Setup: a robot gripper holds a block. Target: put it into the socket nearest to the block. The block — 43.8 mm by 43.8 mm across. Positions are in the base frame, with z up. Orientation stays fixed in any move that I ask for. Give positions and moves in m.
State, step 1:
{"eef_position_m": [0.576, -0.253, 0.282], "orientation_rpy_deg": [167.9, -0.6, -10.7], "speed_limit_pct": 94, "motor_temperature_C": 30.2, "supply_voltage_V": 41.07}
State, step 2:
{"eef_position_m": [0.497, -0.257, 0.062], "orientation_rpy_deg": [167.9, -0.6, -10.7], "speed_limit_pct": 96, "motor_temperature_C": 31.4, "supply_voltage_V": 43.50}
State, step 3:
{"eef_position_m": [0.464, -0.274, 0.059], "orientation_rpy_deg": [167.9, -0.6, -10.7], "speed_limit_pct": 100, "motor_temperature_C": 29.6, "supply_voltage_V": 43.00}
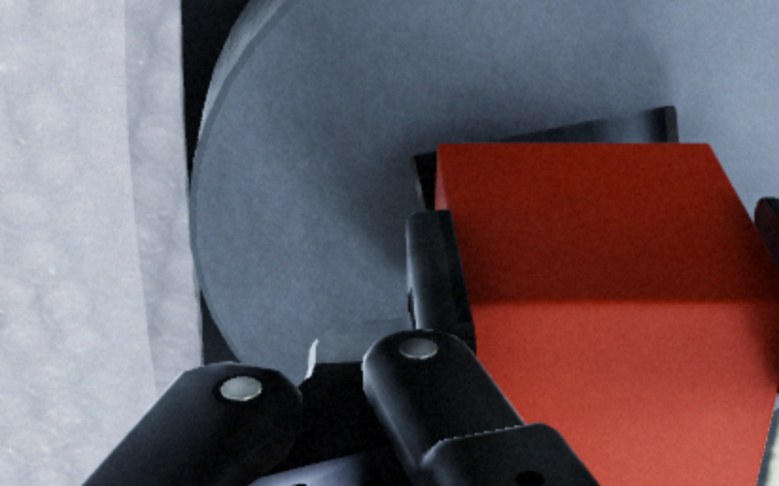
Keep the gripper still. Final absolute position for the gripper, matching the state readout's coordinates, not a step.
[0.464, -0.274, 0.059]
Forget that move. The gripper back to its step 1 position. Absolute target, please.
[0.576, -0.253, 0.282]
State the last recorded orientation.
[167.9, -0.6, -10.7]
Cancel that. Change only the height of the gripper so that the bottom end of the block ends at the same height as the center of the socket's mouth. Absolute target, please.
[0.464, -0.274, 0.047]
